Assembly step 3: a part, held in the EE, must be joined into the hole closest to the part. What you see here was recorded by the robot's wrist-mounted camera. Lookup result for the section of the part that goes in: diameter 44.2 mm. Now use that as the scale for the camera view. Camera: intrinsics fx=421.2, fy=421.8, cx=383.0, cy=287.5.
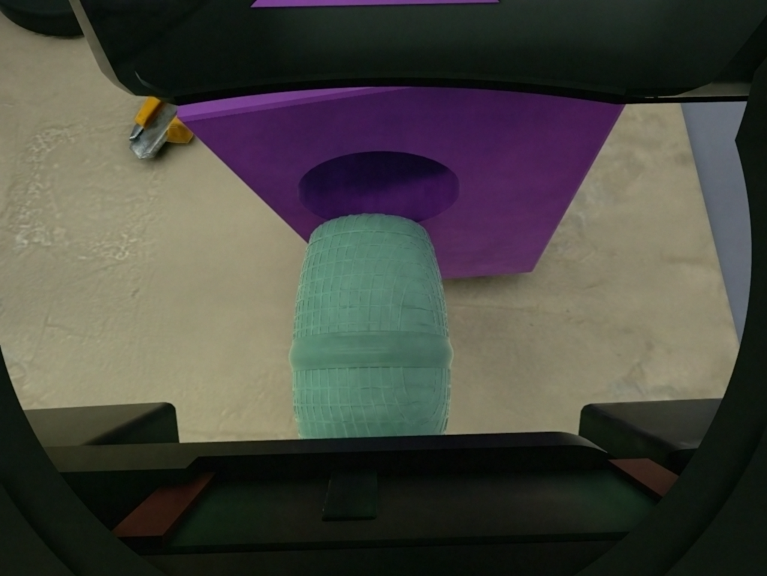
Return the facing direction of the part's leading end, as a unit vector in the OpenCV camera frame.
[-0.02, -0.97, 0.24]
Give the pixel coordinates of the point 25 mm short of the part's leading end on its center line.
x=370, y=312
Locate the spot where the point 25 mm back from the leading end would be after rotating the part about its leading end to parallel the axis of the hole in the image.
x=371, y=311
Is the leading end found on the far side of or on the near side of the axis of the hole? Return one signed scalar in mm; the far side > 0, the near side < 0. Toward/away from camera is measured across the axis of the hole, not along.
6.2
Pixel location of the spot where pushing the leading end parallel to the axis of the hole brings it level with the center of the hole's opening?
x=369, y=205
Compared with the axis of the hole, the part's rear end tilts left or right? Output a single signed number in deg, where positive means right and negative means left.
0
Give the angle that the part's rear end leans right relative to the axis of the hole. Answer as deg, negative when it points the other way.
0
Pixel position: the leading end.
x=370, y=231
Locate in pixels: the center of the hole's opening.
x=379, y=196
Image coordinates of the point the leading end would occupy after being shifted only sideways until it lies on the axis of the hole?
x=379, y=223
